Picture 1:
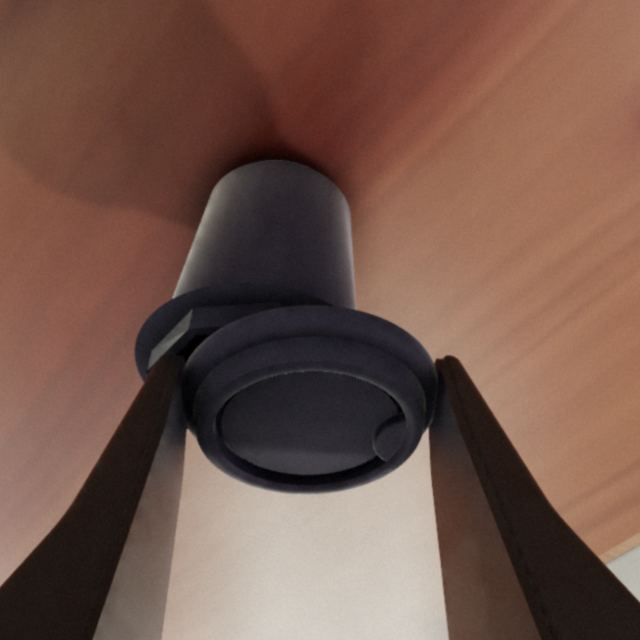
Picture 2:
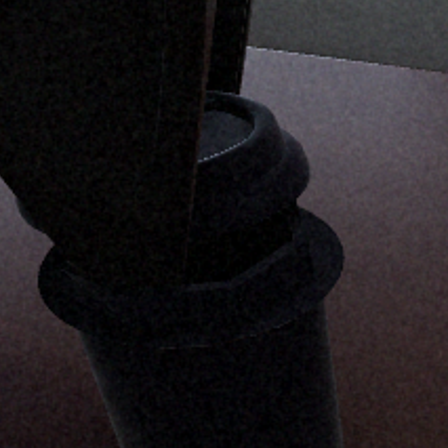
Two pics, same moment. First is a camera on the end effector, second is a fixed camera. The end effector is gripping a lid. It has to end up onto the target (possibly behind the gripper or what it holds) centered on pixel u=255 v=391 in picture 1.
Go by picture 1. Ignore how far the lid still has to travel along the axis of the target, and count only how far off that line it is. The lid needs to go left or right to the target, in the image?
Left

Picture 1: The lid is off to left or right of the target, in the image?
Right

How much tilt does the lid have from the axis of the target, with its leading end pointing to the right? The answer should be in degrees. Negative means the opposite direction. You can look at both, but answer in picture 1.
-4.3

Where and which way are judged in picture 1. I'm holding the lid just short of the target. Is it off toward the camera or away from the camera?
It's off toward the camera.

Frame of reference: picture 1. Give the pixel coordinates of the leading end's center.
[310, 391]

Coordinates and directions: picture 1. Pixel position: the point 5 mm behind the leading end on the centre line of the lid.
[310, 420]

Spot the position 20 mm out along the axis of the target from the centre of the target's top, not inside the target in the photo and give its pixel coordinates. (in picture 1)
[237, 515]

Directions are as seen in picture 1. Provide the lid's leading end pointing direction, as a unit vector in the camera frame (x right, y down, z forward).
[-0.07, -0.69, 0.72]

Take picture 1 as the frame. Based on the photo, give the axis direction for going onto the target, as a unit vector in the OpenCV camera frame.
[0.00, -0.69, 0.72]

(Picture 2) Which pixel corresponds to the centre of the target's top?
[175, 228]

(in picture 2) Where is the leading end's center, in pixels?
[158, 185]

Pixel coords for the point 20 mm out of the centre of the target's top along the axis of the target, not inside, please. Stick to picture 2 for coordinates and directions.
[136, 76]

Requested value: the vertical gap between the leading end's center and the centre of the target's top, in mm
1.7

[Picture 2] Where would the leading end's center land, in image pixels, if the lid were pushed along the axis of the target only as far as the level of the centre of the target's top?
[161, 197]

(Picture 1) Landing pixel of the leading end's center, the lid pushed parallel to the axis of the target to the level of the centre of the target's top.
[311, 381]

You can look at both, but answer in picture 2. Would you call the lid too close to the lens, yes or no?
No

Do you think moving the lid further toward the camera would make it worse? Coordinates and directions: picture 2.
No
